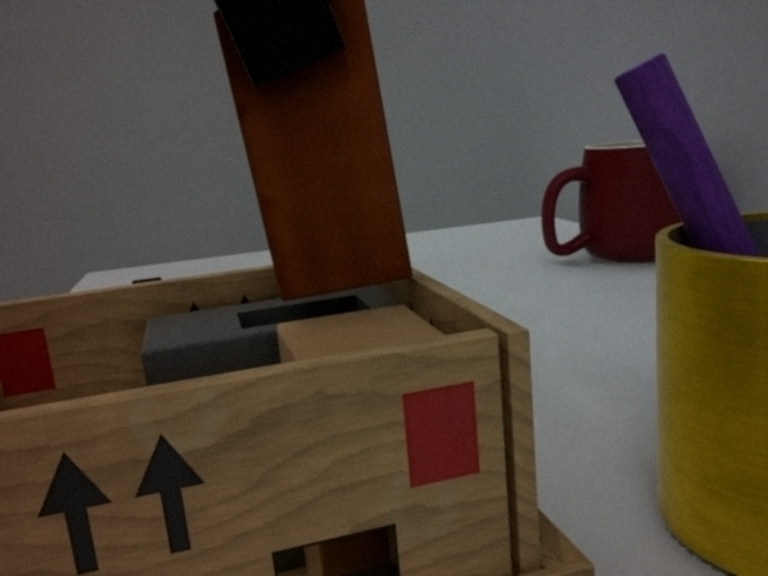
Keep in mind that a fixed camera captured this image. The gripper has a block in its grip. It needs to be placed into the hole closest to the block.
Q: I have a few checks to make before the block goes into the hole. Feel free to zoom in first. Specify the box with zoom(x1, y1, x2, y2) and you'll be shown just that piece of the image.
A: zoom(120, 20, 560, 460)
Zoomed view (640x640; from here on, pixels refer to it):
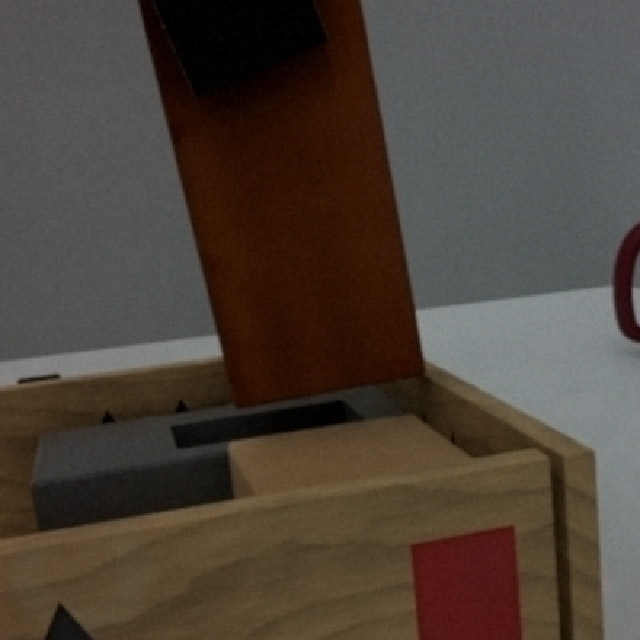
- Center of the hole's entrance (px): (265, 423)
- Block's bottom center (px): (331, 379)
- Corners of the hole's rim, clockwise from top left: (169, 426), (342, 399), (366, 420), (177, 449)
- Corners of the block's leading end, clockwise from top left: (243, 381), (420, 348), (427, 376), (234, 412)
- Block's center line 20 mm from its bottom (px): (304, 250)
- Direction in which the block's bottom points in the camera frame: [0.18, 0.93, 0.31]
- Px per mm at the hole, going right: 6.2
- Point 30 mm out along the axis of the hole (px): (243, 236)
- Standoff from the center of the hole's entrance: 7.9 mm
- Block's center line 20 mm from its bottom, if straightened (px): (317, 247)
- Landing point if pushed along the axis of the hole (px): (336, 428)
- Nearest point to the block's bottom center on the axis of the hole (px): (259, 375)
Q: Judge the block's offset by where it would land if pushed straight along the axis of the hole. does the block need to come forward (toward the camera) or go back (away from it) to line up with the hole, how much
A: back, 8.9 mm
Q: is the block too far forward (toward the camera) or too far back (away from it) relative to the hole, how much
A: too far forward, 8.9 mm
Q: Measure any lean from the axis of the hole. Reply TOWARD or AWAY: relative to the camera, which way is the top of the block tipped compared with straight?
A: TOWARD
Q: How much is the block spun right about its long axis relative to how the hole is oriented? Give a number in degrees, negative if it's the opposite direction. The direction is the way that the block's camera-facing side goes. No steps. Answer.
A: -14
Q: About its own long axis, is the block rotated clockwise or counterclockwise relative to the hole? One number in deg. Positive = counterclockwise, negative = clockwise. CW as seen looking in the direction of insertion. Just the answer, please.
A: -14
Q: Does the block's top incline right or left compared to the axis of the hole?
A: Left
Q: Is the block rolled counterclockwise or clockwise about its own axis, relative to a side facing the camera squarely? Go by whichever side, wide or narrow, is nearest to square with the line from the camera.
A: Clockwise
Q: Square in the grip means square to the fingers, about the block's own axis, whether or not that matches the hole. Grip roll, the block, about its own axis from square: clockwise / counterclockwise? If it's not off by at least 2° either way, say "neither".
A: Clockwise
